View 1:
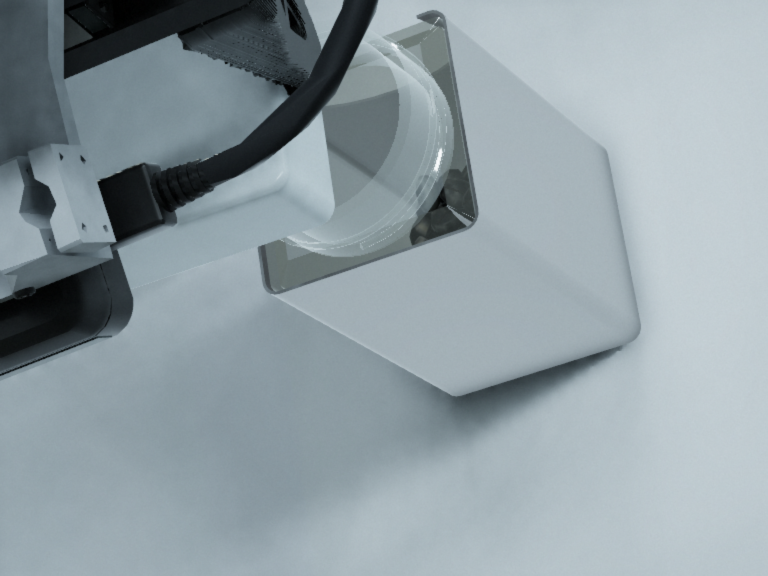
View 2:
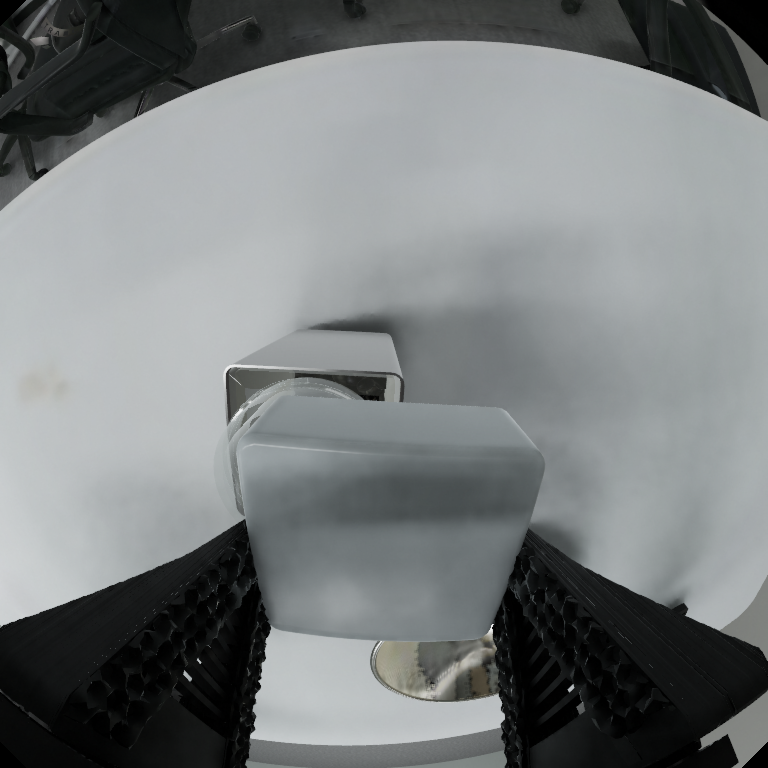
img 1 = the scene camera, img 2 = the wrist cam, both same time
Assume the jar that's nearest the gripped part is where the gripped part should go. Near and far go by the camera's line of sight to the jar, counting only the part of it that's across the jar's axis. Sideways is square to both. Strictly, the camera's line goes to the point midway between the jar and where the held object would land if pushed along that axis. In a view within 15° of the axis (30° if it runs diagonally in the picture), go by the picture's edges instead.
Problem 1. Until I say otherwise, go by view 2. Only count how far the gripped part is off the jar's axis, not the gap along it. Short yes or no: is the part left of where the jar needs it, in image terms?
No

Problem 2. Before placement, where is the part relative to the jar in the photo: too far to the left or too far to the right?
It's too far to the right.

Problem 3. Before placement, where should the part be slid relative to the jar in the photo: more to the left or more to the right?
It should be slid more to the left.
